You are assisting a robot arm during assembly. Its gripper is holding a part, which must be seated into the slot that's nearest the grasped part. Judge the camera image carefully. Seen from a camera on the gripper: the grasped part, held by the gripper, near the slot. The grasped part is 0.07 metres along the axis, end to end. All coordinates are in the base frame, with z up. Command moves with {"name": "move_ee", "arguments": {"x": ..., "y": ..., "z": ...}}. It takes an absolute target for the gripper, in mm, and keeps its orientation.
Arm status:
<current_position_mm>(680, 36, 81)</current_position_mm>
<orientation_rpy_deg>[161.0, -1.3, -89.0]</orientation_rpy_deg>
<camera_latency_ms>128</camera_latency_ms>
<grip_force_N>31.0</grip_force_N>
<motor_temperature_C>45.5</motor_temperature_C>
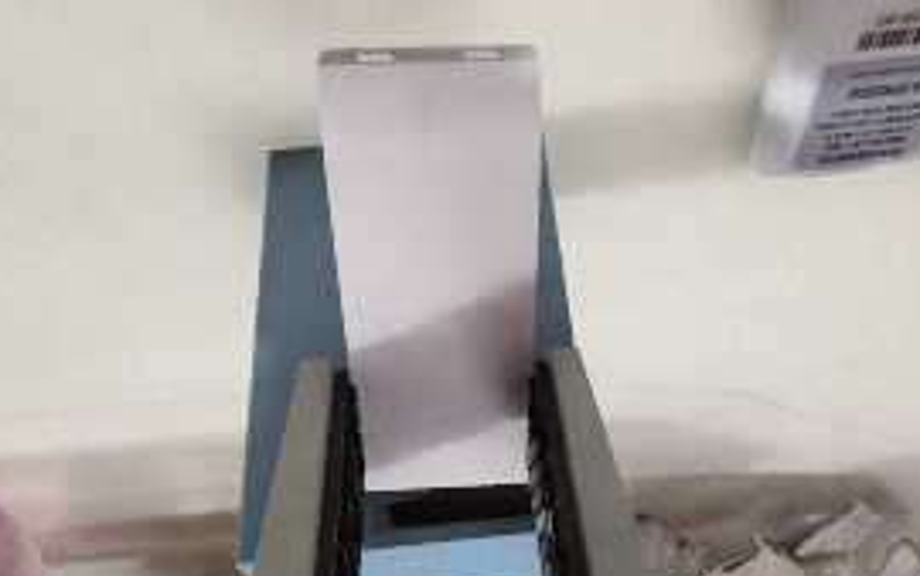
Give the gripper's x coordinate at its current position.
680
